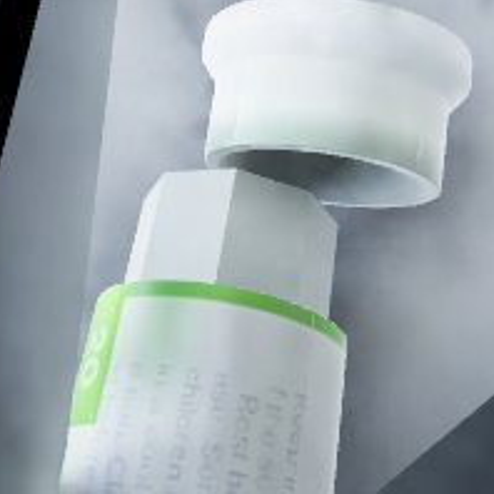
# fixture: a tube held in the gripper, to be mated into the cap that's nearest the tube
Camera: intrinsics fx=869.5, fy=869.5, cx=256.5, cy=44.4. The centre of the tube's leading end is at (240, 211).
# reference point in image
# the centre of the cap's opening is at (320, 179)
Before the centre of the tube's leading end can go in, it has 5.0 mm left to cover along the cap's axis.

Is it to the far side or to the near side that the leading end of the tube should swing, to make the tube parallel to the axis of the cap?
near side

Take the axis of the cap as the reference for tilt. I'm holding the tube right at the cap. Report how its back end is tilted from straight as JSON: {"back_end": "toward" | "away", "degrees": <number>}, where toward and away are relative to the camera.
{"back_end": "toward", "degrees": 13}

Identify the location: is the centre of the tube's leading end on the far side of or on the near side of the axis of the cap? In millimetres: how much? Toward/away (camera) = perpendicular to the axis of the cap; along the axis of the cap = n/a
2.2 mm to the far side

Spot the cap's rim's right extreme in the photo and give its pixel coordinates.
(424, 195)

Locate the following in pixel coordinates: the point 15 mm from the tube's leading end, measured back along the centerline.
(219, 334)

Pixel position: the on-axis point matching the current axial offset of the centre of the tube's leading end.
(315, 219)

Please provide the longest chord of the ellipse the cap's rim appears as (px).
208

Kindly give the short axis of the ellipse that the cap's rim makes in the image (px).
47

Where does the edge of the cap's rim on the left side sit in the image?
(217, 163)

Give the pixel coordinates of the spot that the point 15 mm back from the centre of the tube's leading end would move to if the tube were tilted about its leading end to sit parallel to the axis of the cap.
(219, 338)

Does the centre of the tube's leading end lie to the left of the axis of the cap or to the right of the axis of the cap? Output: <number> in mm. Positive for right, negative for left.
-9.1

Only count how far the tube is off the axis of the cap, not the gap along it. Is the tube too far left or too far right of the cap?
left
